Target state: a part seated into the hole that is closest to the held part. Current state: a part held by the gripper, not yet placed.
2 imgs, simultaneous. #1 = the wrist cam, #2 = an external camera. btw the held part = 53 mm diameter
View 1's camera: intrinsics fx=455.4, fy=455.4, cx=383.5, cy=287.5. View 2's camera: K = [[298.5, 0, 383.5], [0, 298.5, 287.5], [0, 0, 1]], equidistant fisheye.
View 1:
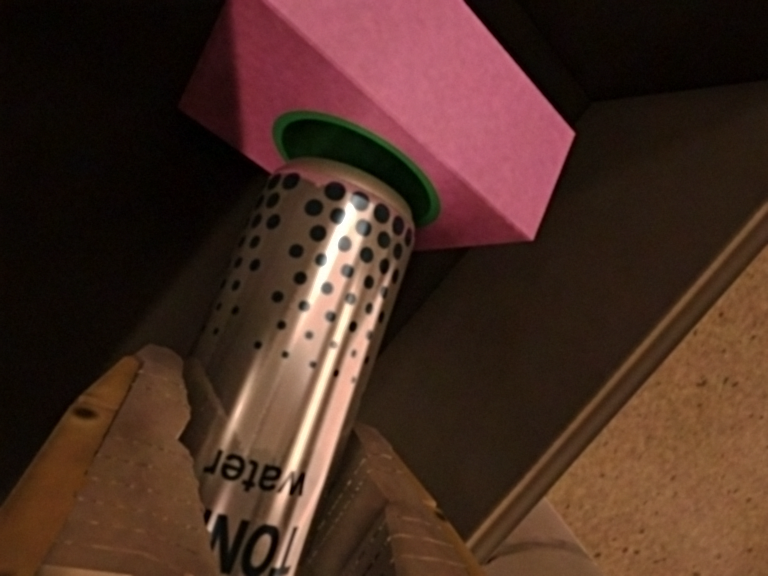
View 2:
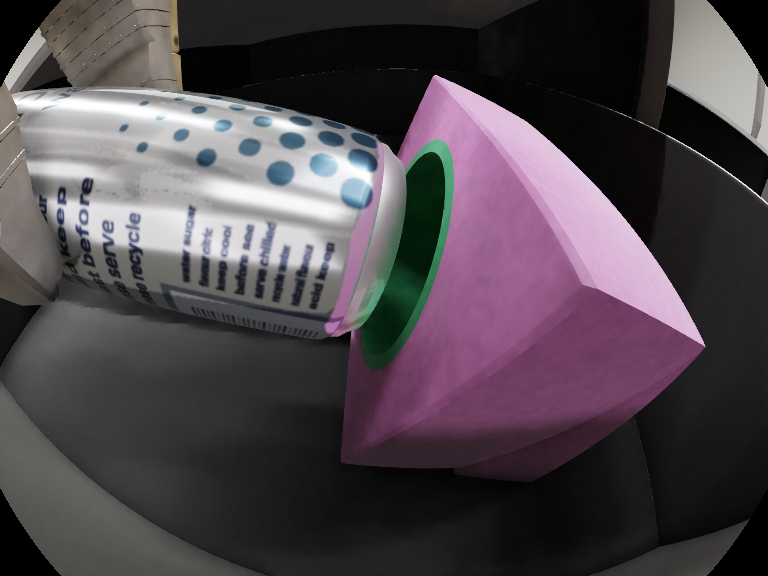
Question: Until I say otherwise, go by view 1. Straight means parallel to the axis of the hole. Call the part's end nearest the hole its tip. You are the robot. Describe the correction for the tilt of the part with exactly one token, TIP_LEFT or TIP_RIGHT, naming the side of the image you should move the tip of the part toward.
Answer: TIP_RIGHT

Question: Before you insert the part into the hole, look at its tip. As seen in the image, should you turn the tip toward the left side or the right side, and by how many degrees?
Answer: The right side, 6 degrees

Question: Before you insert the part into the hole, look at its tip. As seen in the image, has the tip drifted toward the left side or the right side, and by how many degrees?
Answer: The left side, 6 degrees

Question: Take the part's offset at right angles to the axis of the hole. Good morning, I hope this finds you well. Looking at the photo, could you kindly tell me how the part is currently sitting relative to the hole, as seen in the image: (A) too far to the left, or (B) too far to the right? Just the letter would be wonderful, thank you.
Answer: B

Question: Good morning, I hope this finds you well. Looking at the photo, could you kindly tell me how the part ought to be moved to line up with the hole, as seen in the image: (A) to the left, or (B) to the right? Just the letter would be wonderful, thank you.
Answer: A
